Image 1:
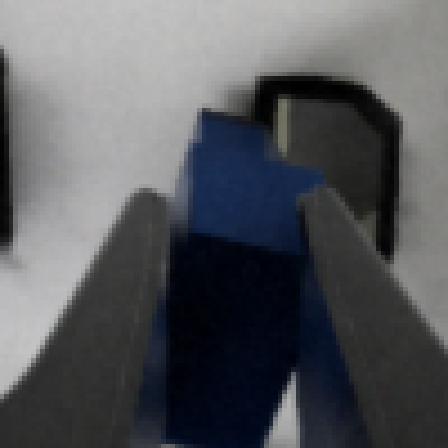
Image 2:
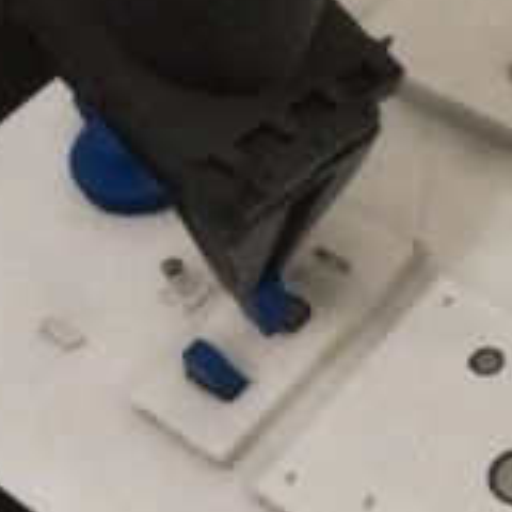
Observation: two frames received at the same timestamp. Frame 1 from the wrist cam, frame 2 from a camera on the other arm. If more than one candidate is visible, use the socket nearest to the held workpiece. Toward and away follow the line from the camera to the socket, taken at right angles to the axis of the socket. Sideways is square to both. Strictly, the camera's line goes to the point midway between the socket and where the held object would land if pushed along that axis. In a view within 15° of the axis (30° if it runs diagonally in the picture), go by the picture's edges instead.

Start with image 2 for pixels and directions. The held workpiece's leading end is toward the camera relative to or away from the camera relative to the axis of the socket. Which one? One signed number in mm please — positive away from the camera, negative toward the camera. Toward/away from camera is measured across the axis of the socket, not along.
-4.3
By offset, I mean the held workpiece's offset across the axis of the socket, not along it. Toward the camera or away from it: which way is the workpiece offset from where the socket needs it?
Toward
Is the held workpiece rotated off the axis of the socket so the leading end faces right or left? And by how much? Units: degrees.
left, 10.2°
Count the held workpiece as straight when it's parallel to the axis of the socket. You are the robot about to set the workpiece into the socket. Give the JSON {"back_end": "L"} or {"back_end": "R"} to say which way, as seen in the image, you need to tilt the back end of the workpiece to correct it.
{"back_end": "L"}
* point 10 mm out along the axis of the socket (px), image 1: (310, 243)
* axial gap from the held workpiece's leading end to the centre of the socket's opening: 3.6 mm
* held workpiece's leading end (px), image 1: (221, 199)
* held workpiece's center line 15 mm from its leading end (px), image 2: (257, 290)
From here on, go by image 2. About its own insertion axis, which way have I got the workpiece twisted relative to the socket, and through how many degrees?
Clockwise, through 15.1 degrees.
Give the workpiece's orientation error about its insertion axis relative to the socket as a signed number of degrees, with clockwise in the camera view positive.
15.1°
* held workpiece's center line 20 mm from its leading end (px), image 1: (224, 319)
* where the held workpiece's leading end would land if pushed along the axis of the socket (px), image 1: (229, 180)
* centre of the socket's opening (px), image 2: (283, 308)
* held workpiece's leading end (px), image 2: (264, 319)
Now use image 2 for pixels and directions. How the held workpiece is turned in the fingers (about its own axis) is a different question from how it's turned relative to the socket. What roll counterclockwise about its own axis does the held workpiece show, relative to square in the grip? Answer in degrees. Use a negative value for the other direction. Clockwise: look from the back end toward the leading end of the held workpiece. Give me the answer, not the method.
-15.4
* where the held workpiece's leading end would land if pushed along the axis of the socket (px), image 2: (267, 325)
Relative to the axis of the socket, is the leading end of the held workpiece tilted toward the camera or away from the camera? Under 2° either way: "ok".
toward
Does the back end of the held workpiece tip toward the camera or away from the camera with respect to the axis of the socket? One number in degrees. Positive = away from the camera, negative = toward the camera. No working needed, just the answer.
5.8
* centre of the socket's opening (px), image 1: (325, 188)
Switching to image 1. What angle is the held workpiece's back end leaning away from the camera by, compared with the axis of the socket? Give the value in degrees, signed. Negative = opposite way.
-3.5
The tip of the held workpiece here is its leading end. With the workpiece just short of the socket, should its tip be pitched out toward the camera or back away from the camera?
Out toward the camera
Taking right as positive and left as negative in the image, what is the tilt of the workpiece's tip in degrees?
-11.2°
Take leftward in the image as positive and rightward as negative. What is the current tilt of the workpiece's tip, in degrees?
11.2°
